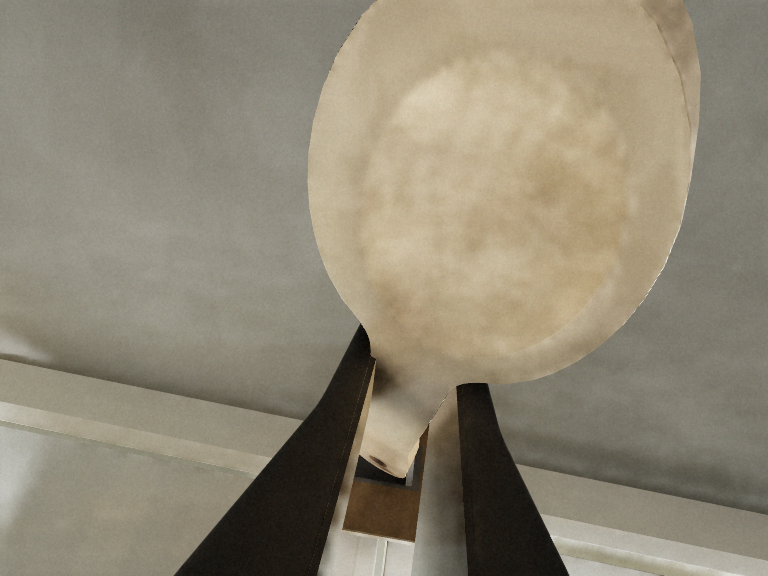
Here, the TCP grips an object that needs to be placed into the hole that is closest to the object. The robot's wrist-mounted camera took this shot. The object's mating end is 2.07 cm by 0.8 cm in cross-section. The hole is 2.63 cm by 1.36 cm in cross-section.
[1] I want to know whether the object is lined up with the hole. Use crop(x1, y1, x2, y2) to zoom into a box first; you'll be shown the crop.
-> crop(290, 360, 430, 500)
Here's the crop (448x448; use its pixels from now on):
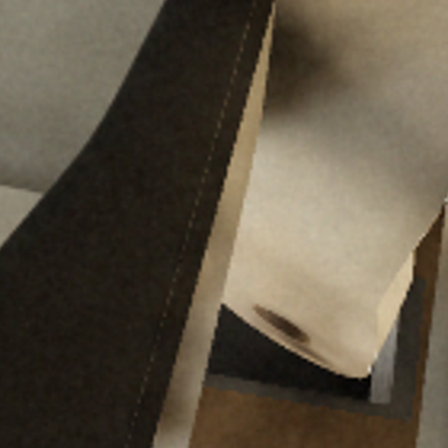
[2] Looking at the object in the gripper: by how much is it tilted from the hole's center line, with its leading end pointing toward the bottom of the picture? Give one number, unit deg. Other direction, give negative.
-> 0
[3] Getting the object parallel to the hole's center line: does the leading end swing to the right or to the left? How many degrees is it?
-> 1° right
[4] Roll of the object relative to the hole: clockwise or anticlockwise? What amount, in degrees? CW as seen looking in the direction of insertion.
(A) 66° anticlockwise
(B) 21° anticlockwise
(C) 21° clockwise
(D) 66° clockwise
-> C
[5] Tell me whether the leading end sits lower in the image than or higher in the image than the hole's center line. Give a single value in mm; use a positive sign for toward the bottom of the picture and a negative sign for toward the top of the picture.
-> 0
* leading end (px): (293, 309)
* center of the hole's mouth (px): (290, 326)
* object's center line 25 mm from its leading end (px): (310, 259)
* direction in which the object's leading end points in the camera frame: [-0.07, 0.56, 0.83]
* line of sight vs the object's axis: 11°
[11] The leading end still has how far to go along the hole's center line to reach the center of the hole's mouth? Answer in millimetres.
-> Unclear when looking along the axis: probably 0 to 14 mm. A side view would help.
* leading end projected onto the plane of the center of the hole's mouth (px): (289, 327)
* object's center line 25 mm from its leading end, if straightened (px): (306, 260)
